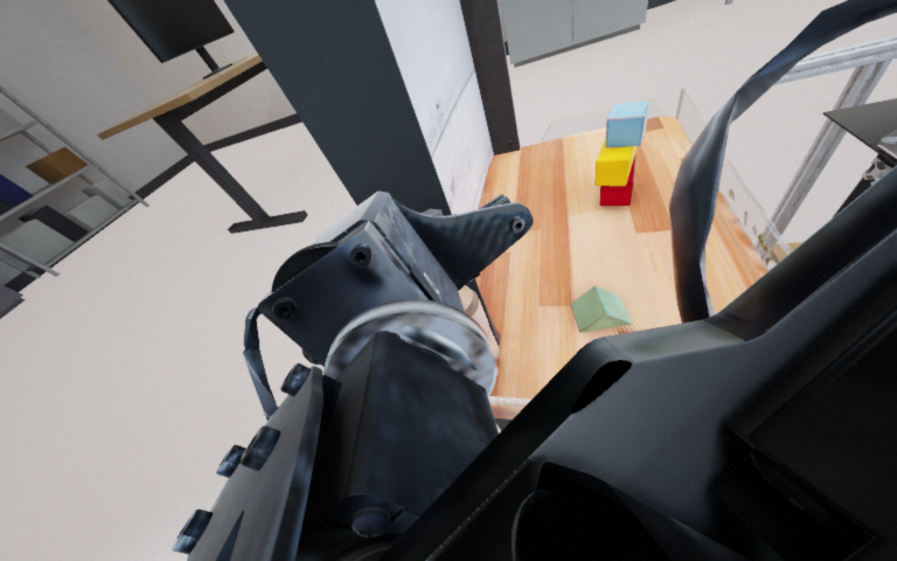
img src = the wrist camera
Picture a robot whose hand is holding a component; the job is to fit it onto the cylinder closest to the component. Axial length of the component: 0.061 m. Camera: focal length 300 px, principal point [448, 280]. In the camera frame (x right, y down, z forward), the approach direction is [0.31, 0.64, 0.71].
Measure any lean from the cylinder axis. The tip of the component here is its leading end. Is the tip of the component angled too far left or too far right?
Too far right

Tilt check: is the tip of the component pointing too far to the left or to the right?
right

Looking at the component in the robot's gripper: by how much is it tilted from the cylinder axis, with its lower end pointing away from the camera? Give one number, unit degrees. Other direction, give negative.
-10

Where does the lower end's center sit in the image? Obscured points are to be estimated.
[455, 302]

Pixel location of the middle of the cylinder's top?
[457, 304]

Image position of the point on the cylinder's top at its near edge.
[465, 320]

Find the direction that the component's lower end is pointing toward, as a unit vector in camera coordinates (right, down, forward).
[0.49, 0.66, 0.57]

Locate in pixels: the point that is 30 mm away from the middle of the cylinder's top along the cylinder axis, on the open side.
[442, 274]

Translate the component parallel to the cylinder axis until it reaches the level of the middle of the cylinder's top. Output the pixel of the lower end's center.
[457, 305]

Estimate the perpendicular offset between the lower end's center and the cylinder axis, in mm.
0.2
